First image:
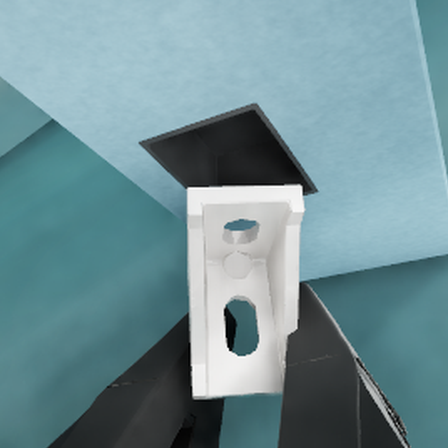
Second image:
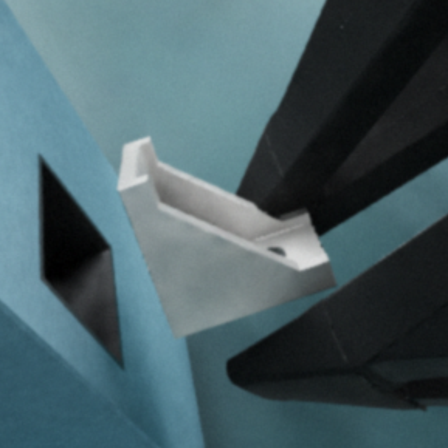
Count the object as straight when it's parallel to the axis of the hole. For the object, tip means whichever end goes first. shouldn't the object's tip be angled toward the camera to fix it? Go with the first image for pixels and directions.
no
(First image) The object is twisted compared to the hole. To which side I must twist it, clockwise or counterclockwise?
Counterclockwise
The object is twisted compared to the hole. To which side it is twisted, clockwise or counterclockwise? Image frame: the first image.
Clockwise
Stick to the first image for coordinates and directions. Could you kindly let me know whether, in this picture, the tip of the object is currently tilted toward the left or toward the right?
The tip is tilted toward the left.
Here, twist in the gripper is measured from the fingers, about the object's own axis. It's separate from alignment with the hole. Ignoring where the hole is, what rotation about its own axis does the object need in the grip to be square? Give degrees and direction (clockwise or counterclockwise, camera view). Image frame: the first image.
29° counterclockwise
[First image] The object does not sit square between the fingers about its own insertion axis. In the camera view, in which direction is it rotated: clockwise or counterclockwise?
Clockwise
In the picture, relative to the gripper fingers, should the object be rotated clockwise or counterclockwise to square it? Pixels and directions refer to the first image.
It should be rotated counterclockwise.
